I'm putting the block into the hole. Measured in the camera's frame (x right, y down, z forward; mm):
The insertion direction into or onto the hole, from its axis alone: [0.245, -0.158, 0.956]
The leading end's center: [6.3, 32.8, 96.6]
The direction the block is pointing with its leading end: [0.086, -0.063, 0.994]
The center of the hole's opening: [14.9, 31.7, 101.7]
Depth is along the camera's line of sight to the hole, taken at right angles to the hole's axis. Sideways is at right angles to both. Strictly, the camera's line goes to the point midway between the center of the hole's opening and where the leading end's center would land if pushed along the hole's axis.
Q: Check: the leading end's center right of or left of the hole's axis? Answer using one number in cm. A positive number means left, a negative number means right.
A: 0.7
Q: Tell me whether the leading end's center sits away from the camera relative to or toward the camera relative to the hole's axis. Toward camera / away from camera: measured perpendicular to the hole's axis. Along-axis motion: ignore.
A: away
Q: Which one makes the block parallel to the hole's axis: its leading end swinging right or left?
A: right
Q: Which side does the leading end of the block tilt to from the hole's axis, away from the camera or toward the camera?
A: away
